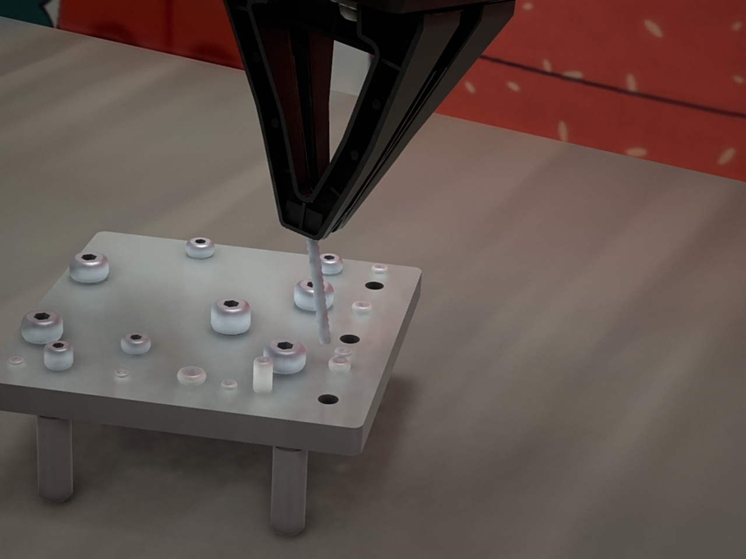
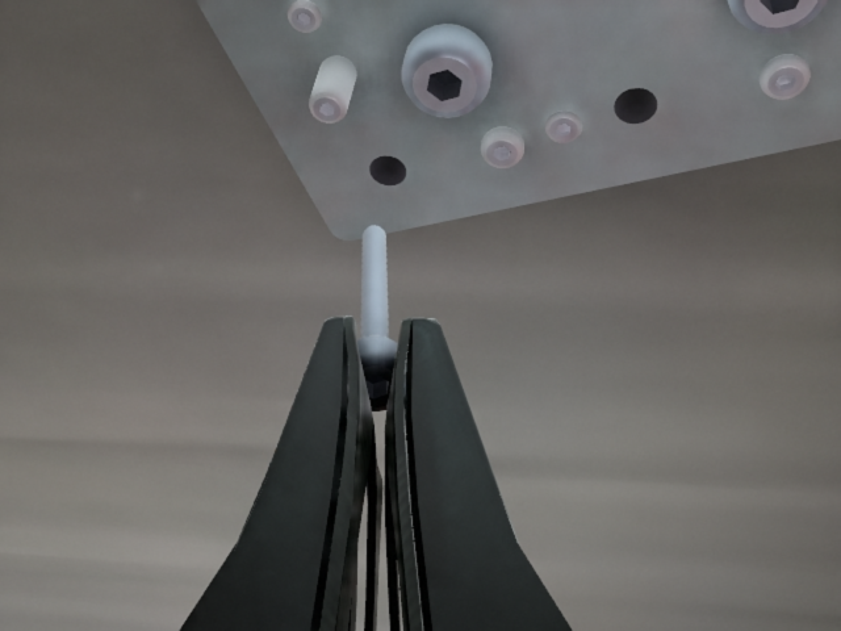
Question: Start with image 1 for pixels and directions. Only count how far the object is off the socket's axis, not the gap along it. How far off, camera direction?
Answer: 1.4 mm too far from the camera.

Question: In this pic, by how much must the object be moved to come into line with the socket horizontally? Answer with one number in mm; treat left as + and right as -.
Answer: -1.5 mm

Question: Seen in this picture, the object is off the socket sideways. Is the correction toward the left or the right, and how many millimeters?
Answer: Toward the right, 1.5 mm

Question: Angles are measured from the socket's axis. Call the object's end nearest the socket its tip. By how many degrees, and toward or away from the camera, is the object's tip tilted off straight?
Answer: 16 degrees, toward the camera.

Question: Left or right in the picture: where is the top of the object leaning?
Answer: Left
